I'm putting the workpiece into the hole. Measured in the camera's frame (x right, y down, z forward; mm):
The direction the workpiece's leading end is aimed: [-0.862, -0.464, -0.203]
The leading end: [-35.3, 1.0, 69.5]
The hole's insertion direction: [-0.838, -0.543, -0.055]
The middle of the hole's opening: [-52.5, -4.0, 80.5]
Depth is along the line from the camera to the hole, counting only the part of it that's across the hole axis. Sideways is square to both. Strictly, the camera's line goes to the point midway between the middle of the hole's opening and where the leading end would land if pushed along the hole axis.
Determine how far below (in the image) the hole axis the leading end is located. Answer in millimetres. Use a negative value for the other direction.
-1.6
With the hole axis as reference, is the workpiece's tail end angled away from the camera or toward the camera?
Away
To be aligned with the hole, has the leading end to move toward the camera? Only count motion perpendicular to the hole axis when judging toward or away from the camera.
No
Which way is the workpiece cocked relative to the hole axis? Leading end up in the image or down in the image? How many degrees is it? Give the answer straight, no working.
7° down
